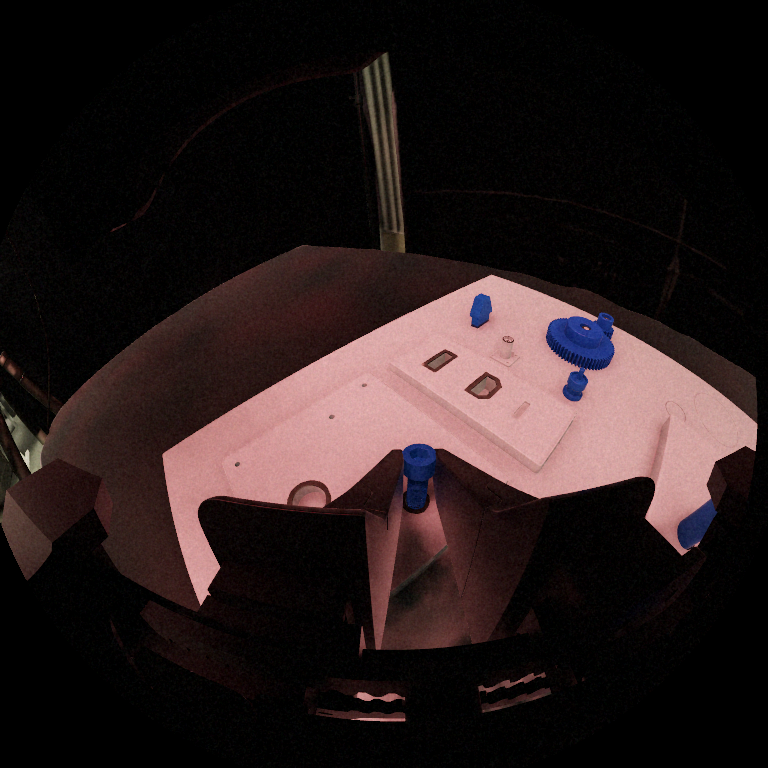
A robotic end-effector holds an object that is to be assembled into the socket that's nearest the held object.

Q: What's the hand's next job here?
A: Tilt the object's tail end 4° left and 15° towards the camera, pivoting on its lower end. Move the object 2 mm away from the camera. Then slide it straight in.
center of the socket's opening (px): (415, 500)
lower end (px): (415, 501)
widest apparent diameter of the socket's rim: 20 px
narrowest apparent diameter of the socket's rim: 18 px
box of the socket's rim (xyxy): [405, 491, 425, 509]
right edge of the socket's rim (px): (425, 500)
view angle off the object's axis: 39°
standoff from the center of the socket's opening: 2 mm
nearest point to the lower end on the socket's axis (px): (415, 498)
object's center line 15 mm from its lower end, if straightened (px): (415, 487)
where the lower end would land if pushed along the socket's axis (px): (415, 503)
